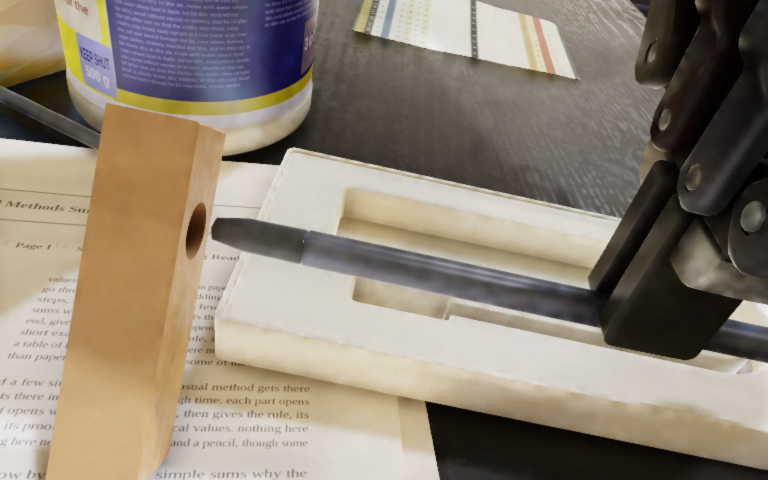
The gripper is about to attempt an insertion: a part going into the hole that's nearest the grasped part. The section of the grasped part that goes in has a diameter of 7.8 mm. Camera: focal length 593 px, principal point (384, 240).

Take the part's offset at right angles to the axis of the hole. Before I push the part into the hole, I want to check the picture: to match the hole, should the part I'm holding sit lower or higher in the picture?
lower
